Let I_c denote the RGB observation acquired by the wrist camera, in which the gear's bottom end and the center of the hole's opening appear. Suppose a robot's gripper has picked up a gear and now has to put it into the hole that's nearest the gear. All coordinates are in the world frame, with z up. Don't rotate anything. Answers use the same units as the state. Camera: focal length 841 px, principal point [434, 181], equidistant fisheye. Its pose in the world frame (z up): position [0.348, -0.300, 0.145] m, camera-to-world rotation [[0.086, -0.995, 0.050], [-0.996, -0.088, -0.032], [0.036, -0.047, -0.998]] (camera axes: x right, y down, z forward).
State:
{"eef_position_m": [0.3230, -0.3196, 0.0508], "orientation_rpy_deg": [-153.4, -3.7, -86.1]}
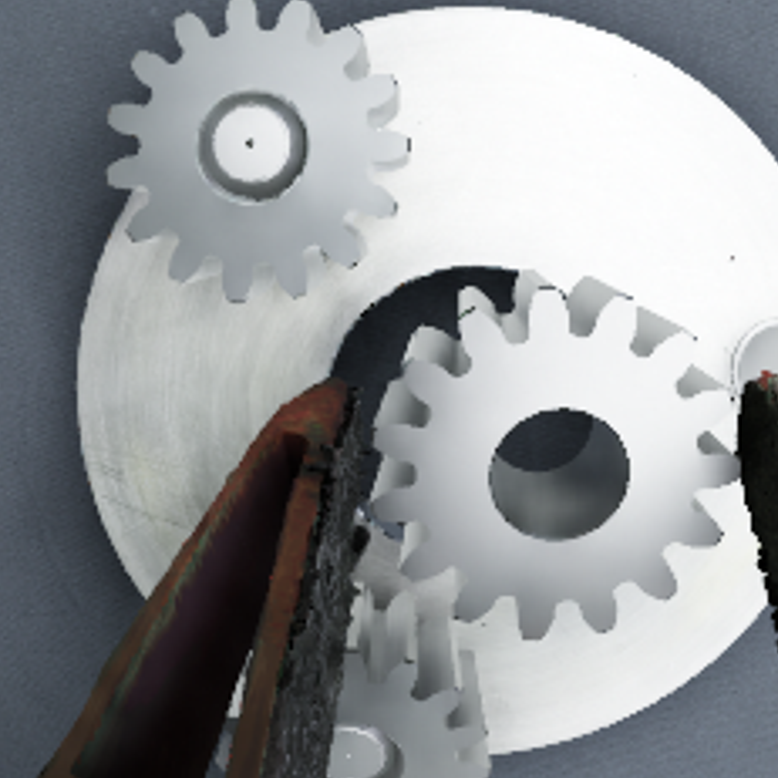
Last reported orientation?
[-153.4, -3.7, -86.1]
